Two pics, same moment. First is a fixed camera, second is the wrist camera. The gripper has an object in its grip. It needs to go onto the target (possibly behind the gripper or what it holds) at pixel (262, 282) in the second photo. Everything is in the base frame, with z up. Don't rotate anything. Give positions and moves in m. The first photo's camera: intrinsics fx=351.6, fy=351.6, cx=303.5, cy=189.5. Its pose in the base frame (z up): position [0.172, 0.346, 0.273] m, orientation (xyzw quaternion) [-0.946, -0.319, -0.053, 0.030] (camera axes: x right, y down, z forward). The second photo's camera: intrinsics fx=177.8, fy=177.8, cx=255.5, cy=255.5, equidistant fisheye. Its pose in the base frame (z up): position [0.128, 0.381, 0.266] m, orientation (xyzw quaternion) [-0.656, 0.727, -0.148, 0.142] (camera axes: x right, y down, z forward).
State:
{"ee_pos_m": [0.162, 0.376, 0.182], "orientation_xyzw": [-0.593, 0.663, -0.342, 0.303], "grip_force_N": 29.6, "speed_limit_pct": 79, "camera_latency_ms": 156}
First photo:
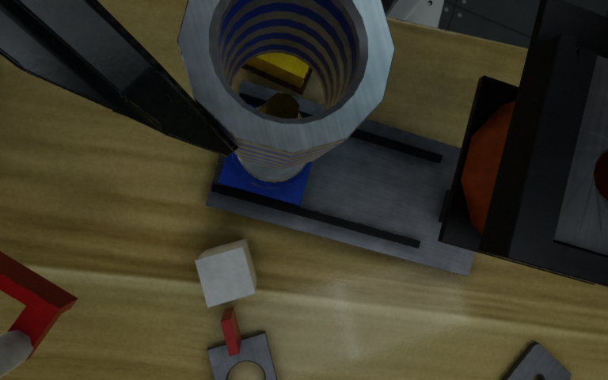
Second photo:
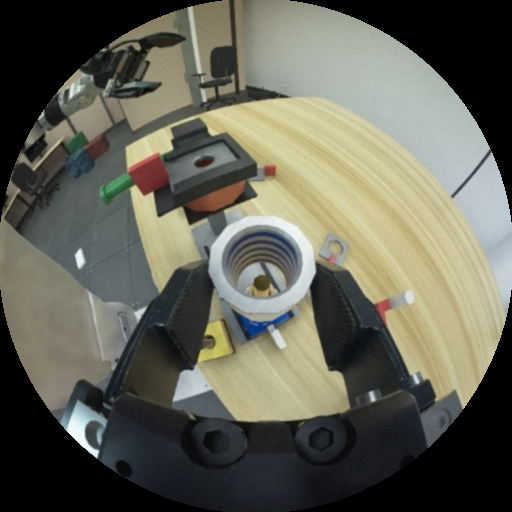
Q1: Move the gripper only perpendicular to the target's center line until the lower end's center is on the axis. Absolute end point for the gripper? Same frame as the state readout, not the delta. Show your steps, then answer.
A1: Now at [0.162, 0.376, 0.182]
Move by [0.003, 0.000, 0.000]
x: 0.162 + 0.003 = 0.165
y: 0.376 + 0.000 = 0.376
z: 0.182 + 0.000 = 0.182
So: [0.165, 0.376, 0.182]

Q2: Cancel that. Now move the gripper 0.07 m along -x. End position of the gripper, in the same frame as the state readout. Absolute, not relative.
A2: [0.092, 0.376, 0.182]
